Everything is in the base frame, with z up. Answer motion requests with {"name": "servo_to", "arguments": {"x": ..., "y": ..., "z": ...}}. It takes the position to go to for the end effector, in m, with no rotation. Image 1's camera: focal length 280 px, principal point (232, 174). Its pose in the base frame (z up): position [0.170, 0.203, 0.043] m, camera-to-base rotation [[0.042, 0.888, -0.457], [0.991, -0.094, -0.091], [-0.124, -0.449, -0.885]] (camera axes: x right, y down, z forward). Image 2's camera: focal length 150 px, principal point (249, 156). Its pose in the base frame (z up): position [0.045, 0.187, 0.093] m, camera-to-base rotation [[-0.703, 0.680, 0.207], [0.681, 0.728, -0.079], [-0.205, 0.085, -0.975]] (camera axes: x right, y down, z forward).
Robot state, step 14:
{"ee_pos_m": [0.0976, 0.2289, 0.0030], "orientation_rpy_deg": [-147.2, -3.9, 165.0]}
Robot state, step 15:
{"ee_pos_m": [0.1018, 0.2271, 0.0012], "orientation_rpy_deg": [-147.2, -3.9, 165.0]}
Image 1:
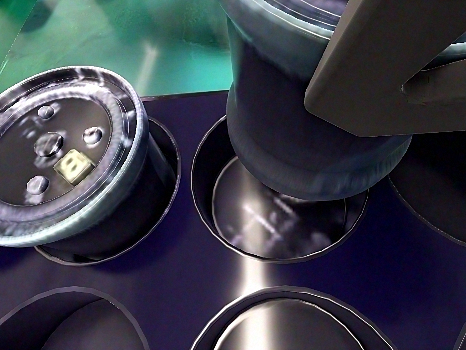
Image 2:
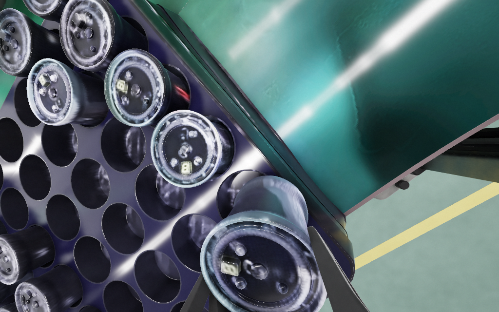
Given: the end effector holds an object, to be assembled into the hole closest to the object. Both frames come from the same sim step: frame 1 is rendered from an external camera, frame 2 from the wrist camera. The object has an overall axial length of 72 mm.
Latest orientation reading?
[-147.2, -3.9, 165.0]
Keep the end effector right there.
{"name": "servo_to", "arguments": {"x": 0.1018, "y": 0.2271, "z": 0.0012}}
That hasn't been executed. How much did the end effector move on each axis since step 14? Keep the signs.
[0.0042, -0.0018, -0.0018]
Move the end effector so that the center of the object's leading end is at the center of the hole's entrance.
{"name": "servo_to", "arguments": {"x": 0.1190, "y": 0.2104, "z": -0.0063}}
